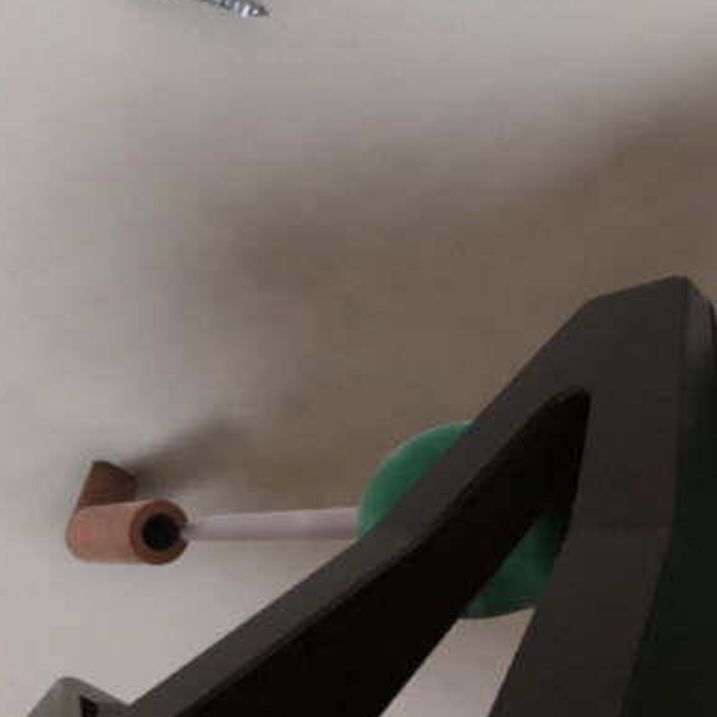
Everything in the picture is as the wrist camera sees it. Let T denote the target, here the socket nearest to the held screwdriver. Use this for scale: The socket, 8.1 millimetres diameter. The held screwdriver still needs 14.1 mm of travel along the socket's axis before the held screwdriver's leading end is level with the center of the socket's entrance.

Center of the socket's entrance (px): [160, 532]
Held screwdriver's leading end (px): [179, 529]
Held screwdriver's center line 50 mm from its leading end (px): [308, 524]
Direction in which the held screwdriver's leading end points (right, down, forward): [-0.64, 0.11, 0.76]
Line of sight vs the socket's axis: 23 degrees
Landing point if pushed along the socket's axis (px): [151, 530]
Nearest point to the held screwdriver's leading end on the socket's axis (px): [188, 531]
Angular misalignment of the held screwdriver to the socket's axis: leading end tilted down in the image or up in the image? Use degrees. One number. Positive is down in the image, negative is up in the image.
0
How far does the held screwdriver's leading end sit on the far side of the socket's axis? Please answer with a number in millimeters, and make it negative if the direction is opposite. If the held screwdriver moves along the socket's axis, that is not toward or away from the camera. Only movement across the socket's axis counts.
-1.9
